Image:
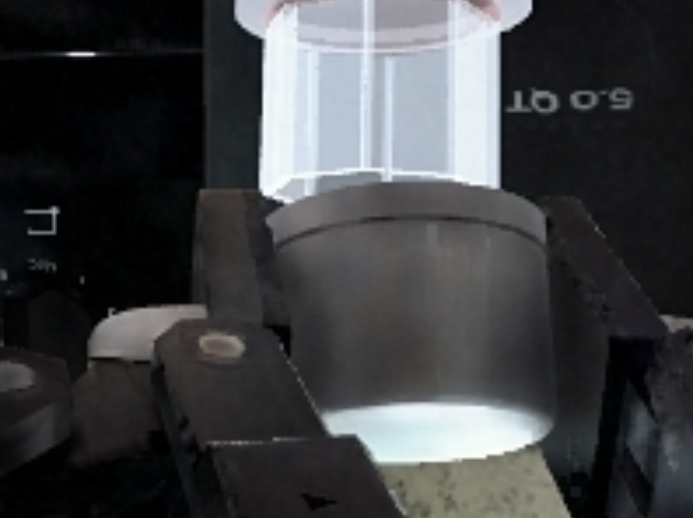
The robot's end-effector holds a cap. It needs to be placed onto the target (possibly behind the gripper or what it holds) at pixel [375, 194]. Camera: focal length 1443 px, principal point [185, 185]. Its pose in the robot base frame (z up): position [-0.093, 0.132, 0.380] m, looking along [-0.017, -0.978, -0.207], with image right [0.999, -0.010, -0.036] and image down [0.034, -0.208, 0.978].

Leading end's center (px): [397, 229]
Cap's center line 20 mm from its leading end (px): [409, 404]
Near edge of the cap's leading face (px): [397, 173]
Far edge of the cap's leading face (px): [398, 276]
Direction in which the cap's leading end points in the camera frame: [0.00, -0.92, 0.39]
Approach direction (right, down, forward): [0.04, -0.98, 0.21]
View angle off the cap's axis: 69°
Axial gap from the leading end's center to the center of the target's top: 3.9 mm
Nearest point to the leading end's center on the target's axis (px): [375, 229]
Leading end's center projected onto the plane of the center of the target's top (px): [398, 195]

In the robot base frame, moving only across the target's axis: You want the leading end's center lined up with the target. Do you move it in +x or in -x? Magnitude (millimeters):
-x, 2.5 mm

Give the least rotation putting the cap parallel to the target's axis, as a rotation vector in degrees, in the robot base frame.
[11, -2, 0]

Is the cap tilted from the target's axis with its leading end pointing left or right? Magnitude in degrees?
Left, 4°

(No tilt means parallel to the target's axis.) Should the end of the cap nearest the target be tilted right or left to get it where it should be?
right

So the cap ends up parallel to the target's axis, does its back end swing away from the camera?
Yes

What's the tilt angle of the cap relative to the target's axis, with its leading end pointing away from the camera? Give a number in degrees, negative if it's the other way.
11

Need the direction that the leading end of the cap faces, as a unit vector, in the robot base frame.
[-0.04, -0.19, -0.98]

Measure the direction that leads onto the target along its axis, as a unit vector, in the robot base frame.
[0.00, 0.00, -1.00]

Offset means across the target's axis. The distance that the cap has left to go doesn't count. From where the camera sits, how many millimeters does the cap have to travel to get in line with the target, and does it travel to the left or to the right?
2.5 mm, to the left

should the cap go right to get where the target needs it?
no
